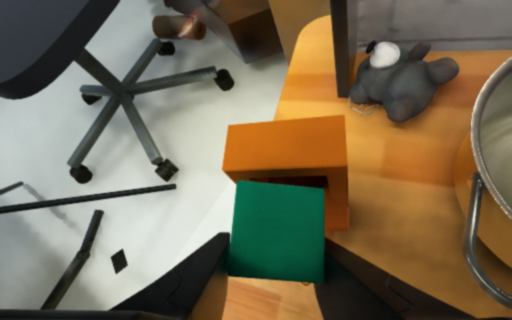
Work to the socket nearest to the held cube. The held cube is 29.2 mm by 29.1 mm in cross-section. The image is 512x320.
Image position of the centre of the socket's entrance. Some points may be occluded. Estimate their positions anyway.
(292, 190)
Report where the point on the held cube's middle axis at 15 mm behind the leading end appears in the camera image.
(272, 234)
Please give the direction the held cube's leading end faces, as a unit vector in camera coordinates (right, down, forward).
[0.08, -0.94, 0.33]
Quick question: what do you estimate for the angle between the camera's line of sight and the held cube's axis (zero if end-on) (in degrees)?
77
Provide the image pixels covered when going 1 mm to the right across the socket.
2.3
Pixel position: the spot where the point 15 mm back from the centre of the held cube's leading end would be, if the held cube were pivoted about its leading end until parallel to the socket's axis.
(272, 233)
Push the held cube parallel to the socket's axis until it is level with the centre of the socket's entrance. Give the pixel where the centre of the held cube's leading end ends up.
(275, 175)
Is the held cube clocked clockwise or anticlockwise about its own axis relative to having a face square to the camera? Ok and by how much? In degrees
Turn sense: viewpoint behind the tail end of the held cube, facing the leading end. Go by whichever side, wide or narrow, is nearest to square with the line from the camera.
8 deg clockwise
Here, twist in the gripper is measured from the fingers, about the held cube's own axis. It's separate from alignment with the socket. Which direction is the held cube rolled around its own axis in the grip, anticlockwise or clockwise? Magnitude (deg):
2 deg clockwise
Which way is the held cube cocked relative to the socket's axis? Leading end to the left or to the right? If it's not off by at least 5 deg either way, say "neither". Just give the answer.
neither
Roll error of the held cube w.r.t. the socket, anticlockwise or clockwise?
Clockwise
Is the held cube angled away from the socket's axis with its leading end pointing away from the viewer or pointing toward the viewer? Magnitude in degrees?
5 deg toward
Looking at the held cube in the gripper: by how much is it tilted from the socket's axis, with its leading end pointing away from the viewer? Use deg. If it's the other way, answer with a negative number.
-5
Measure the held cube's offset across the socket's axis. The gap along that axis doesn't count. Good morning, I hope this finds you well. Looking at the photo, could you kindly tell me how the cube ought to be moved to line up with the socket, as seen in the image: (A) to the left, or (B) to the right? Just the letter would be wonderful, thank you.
B
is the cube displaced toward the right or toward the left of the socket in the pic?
toward the left
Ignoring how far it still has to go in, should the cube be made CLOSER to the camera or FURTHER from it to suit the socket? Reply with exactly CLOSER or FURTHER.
FURTHER
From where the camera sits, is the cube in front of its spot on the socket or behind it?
in front
